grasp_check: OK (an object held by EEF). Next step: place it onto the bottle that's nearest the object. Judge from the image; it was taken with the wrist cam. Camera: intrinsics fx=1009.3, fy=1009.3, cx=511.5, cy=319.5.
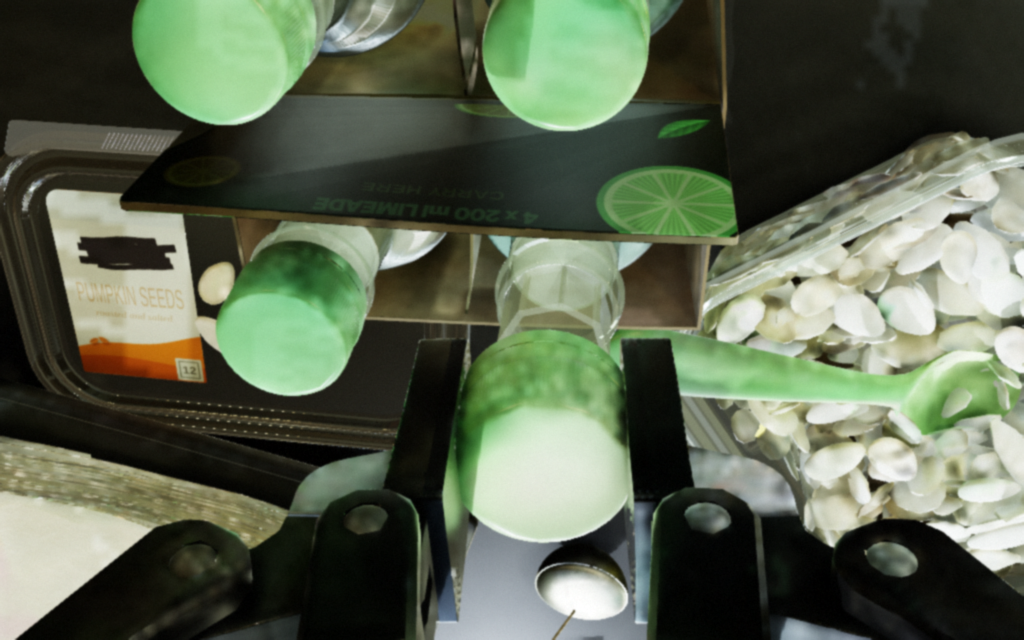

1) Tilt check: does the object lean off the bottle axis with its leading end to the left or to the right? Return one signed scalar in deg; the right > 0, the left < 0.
-3

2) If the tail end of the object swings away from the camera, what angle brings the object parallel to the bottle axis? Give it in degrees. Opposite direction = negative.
3

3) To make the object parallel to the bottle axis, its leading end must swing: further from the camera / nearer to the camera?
nearer

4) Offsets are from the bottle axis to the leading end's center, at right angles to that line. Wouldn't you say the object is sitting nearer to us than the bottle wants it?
Yes

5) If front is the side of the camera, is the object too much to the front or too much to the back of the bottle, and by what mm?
Too much to the front, 13.5 mm.

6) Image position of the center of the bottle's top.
(553,349)

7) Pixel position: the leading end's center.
(544,400)

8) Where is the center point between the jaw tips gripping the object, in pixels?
(546,392)

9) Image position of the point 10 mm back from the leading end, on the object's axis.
(543,441)

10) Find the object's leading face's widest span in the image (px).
167

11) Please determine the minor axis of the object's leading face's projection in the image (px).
138

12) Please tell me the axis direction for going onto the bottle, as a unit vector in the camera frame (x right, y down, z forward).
[0.10, -0.55, 0.83]

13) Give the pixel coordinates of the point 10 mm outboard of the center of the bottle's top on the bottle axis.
(549,382)

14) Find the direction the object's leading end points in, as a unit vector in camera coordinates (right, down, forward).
[0.04, -0.50, 0.86]

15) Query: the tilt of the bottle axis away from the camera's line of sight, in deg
35

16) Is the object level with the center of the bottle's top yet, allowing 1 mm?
no

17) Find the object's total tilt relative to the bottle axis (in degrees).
5
